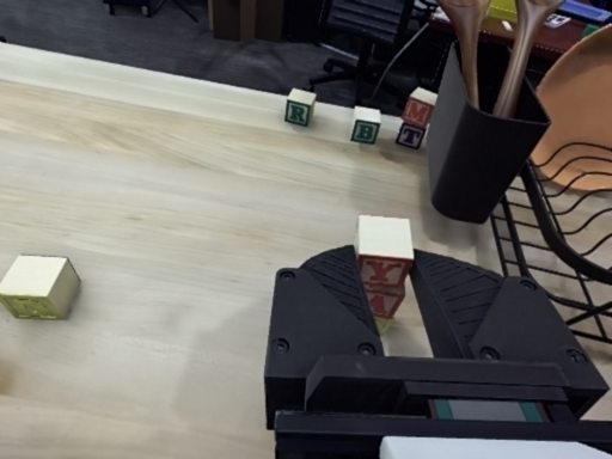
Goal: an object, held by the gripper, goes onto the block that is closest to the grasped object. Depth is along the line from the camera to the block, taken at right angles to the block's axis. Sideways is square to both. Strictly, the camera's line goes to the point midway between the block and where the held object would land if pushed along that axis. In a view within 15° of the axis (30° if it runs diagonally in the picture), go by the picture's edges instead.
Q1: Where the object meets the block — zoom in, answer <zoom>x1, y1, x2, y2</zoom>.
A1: <zoom>310, 190, 440, 320</zoom>
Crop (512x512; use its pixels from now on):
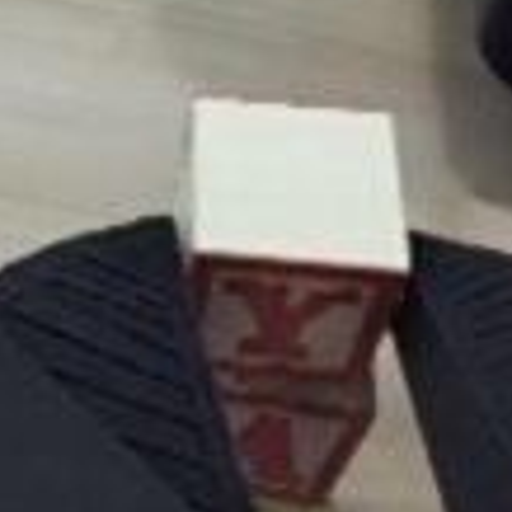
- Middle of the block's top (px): (281, 319)
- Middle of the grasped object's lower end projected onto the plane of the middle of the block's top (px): (256, 308)
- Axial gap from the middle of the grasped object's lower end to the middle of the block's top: 3.1 mm
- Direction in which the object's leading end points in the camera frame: [-0.02, 0.66, 0.75]
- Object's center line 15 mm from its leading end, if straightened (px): (289, 236)
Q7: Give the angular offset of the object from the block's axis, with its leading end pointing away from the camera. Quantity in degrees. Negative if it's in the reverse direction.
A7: 5
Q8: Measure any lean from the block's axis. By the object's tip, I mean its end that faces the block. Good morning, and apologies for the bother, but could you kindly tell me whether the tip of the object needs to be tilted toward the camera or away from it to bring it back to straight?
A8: Toward
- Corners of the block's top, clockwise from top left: (191, 231), (365, 261), (380, 416), (189, 383)
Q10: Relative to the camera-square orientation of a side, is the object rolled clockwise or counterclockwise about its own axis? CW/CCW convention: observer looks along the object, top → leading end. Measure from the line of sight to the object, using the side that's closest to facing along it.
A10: Counterclockwise
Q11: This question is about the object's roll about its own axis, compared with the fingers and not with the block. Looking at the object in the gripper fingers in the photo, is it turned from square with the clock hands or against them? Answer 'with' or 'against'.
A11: with
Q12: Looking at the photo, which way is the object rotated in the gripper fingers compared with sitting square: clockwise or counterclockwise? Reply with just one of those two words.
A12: clockwise
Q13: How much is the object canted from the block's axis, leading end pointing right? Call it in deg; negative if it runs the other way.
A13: 5
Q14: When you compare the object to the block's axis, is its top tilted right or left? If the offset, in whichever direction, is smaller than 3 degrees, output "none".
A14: Left
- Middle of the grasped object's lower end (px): (261, 297)
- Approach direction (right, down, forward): [-0.14, 0.68, 0.73]
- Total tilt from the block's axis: 7 degrees
